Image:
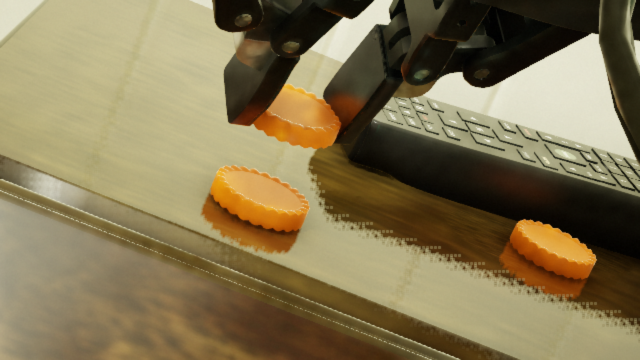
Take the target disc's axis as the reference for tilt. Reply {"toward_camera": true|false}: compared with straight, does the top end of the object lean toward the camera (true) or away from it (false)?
{"toward_camera": true}
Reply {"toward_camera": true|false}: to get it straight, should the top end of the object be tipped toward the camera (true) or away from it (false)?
{"toward_camera": false}
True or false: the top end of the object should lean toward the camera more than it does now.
False
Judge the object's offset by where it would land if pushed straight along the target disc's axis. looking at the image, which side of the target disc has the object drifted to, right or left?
left
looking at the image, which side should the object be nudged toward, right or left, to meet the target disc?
right
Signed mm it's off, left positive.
1.2 mm
